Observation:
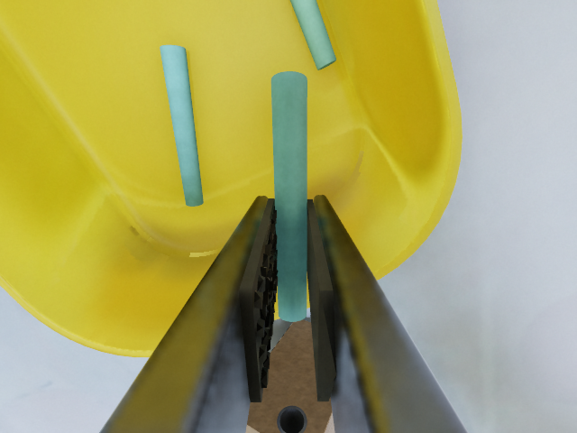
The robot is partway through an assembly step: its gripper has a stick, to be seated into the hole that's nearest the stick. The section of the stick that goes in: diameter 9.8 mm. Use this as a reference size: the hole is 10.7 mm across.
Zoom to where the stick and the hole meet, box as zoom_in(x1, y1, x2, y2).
zoom_in(110, 123, 420, 433)
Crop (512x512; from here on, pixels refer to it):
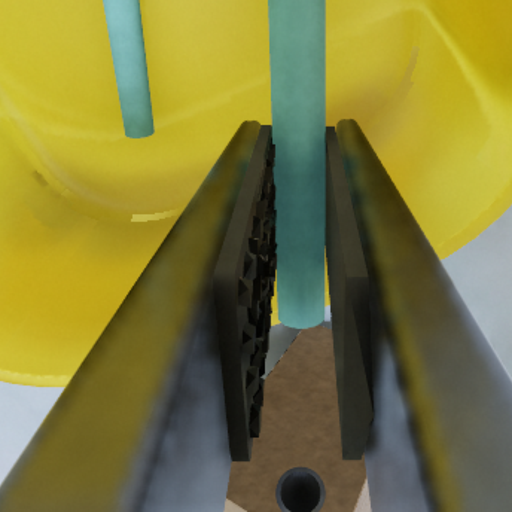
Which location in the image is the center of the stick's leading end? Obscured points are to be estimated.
(301, 318)
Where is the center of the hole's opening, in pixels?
(300, 491)
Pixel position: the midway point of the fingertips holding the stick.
(300, 181)
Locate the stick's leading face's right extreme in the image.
(325, 317)
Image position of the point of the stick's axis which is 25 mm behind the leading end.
(299, 191)
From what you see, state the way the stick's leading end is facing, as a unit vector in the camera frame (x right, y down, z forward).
[0.02, 1.00, 0.09]
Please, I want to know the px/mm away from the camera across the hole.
4.0
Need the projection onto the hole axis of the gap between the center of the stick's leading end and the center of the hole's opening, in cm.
6.51
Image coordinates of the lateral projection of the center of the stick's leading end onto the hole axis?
(298, 289)
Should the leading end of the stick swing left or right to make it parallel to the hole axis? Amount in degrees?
0 deg
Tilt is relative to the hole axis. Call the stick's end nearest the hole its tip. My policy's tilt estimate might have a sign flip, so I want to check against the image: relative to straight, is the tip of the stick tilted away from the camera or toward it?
The tip is tilted toward the camera.
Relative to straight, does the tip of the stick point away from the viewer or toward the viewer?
toward
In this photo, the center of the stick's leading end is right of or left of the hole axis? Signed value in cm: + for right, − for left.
0.05
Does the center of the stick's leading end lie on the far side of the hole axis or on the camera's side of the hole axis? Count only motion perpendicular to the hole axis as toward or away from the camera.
camera's side
